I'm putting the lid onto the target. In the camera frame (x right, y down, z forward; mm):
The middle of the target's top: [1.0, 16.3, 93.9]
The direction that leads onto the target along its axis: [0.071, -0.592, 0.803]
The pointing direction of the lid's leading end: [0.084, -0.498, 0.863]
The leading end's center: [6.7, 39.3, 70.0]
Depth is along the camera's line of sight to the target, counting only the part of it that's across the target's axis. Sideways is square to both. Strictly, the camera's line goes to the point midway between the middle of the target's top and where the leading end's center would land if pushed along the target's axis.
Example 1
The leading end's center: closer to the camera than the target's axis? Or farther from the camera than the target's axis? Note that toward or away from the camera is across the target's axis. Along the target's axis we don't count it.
Farther

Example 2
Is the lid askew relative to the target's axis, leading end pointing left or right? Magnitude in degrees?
Right, 1 deg

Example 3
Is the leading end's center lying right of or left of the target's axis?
Right

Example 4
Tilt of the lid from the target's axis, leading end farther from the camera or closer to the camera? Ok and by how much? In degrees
Farther, 6 deg
